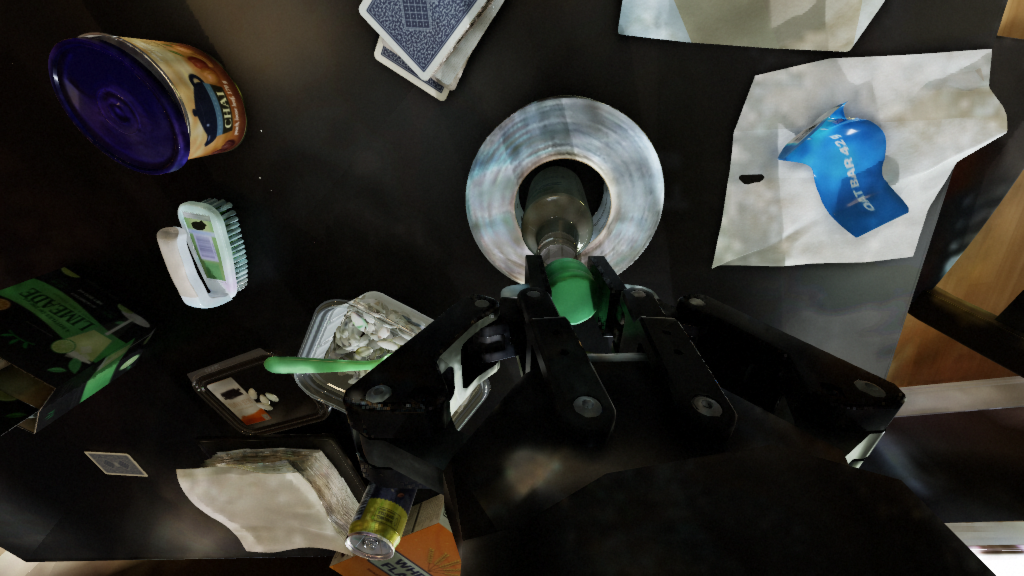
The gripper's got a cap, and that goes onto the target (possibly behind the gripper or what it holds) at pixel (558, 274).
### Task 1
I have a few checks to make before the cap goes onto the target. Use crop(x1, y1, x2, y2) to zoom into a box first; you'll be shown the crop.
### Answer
crop(500, 210, 600, 310)
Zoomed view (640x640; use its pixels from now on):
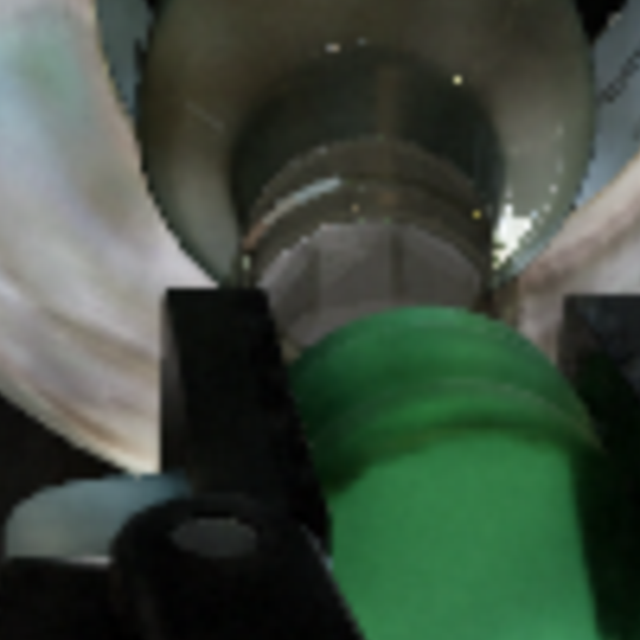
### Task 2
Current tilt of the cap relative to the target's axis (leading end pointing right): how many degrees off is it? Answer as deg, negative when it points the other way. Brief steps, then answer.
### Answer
Leading end at x=411, y=462
10 mm back along its center line: x=436, y=526
If it were straight, that would be at x=415, y=530
The difference has a component of 20.5 px right
At about 14.5 px/mm, that's 20.5 / 14.5 = 1.4 mm
Its back end leans asin(1.4 / 10) = 8° that way, so its leading end points left
Final answer: -8
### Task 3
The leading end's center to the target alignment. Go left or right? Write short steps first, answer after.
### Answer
Leading end at x=411, y=462, target at x=373, y=411
Gap along the axis ≈ 14.8 mm
Pushed straight on, it lands at x=406, y=373
Its miss has a component of 34.8 px right
Scale that way ≈ 12.69 px/mm
Offset = 34.8 / 12.69 = 2.7 mm
Final answer: Left
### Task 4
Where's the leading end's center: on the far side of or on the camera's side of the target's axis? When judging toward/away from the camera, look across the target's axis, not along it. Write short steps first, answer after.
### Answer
Leading end at x=411, y=462, target at x=373, y=411
Gap along the axis ≈ 14.8 mm
Pushed straight on, it lands at x=406, y=373
Its miss has a component of 36.9 px towards the camera
Scale that way ≈ 11.23 px/mm
Offset = 36.9 / 11.23 = 3.3 mm
Final answer: Camera's side
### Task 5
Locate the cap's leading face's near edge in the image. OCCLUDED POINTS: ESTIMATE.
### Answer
x=404, y=304
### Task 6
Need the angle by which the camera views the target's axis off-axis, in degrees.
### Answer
27°
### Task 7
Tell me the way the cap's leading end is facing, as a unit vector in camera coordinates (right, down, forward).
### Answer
[-0.04, -0.46, 0.89]
